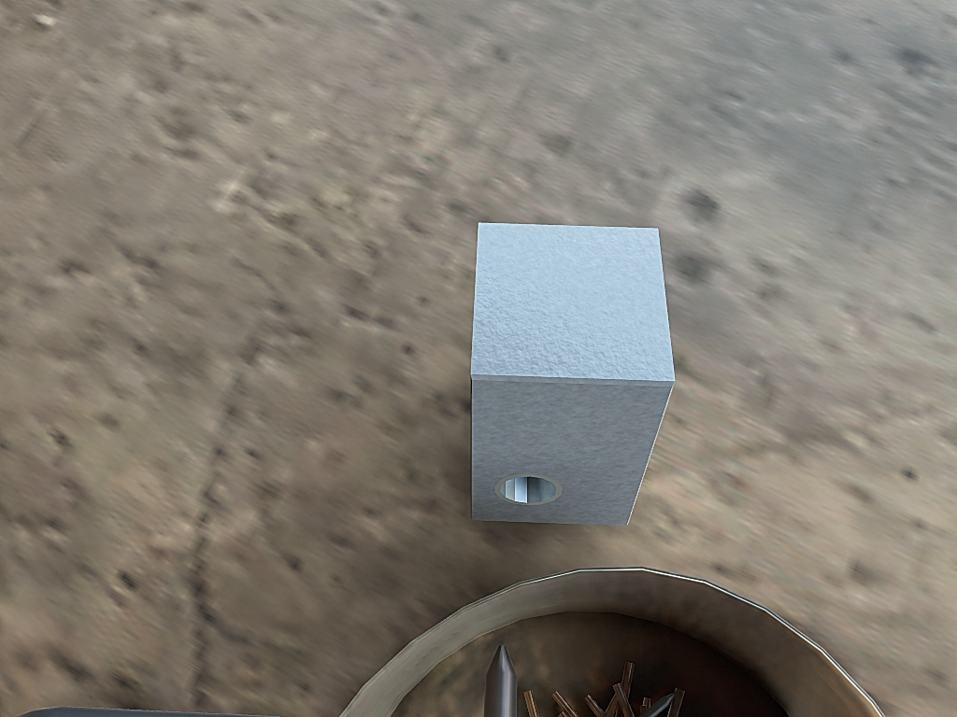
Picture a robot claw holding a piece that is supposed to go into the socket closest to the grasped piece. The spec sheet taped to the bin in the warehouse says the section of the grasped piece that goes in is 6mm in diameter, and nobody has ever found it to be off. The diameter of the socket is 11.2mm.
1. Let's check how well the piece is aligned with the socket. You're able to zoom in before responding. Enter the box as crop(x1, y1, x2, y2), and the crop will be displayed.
crop(330, 377, 670, 717)
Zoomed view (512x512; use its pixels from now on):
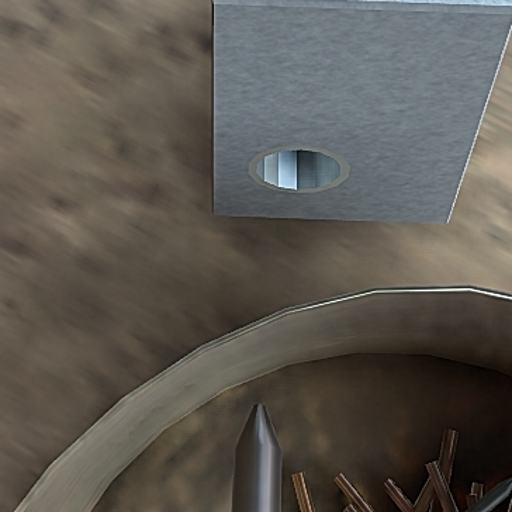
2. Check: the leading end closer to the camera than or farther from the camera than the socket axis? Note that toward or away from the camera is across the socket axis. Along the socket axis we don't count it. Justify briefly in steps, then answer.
Leading end at [259, 406], socket at [298, 170]
Gap along the axis ≈ 28.8 mm
Pushed straight in, it lands at [263, 196]
Its miss has a component of 26.6 px farther from the camera
Scale that way ≈ 3.42 px/mm
Offset = 26.6 / 3.42 = 7.8 mm
Answer: Farther
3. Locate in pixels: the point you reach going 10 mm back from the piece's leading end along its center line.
[256, 489]
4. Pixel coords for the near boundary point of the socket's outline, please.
[299, 149]
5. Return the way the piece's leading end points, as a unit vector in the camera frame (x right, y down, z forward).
[0.05, -0.80, 0.60]
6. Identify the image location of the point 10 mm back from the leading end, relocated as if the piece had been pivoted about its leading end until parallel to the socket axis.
[257, 489]
